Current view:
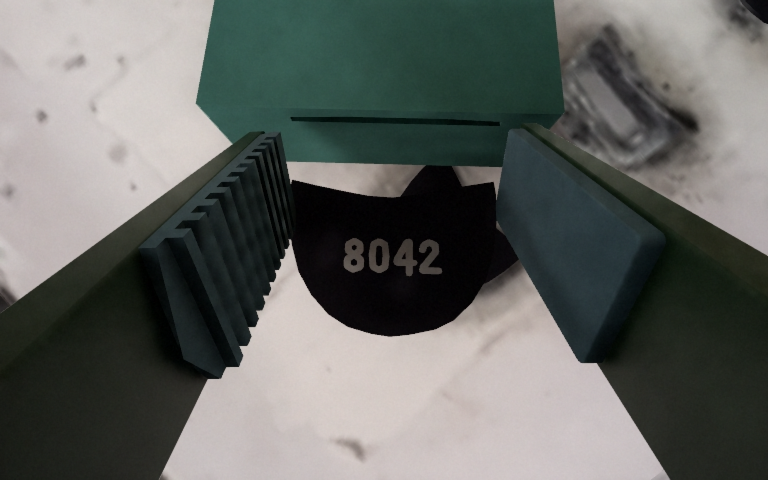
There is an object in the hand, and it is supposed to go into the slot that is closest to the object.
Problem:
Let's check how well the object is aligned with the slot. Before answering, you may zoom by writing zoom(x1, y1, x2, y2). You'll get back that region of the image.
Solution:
zoom(220, 50, 640, 470)
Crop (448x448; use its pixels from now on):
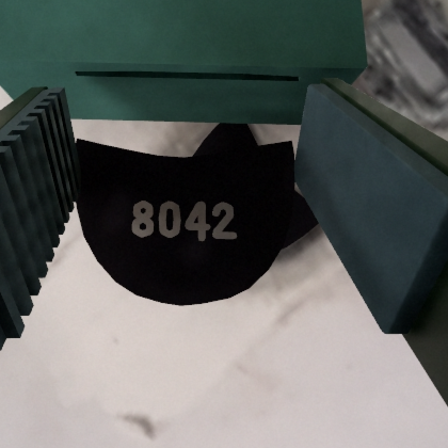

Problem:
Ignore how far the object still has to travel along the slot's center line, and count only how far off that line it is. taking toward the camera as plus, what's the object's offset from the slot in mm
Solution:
-4 mm

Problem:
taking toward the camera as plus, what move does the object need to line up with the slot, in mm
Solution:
+4 mm

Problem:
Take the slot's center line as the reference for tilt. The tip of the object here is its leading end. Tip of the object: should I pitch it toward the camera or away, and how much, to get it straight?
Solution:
Away, 9°

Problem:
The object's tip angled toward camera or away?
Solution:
toward

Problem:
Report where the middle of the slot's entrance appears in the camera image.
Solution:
x=187, y=75

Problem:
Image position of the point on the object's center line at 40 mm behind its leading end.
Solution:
x=179, y=304

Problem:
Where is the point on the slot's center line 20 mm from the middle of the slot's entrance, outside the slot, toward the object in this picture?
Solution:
x=184, y=153

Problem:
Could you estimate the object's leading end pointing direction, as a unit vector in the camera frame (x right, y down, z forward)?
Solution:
[0.03, -1.00, 0.07]

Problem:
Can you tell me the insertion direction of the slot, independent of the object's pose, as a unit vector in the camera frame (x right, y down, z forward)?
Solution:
[0.03, -0.97, 0.22]

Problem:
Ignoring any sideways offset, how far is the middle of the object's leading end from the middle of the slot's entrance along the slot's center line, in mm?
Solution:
14 mm

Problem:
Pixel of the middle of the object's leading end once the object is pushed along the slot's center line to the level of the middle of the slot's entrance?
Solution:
x=185, y=85

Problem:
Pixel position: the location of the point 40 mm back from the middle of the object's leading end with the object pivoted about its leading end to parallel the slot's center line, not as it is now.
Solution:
x=179, y=308
